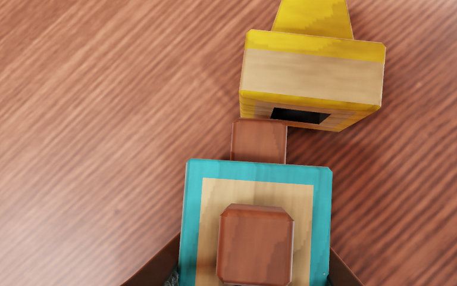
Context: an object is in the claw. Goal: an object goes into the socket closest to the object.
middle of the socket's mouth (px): (298, 116)
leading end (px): (259, 121)
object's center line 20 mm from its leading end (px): (254, 198)
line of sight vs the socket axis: 78 deg
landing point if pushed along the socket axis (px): (260, 111)

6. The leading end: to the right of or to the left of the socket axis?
left

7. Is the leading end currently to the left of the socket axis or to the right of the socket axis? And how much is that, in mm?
9.9 mm left

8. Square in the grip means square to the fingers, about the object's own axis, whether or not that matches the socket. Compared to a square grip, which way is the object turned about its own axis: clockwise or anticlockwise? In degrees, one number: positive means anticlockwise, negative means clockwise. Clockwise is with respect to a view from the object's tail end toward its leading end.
-1

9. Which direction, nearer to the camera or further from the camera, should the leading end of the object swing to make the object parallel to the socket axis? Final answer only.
further

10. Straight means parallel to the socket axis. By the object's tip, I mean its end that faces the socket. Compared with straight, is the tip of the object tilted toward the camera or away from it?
The tip is tilted 2° toward the camera.

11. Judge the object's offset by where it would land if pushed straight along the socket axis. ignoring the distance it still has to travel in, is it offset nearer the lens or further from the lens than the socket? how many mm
nearer the lens, 2.0 mm

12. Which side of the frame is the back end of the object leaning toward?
Right
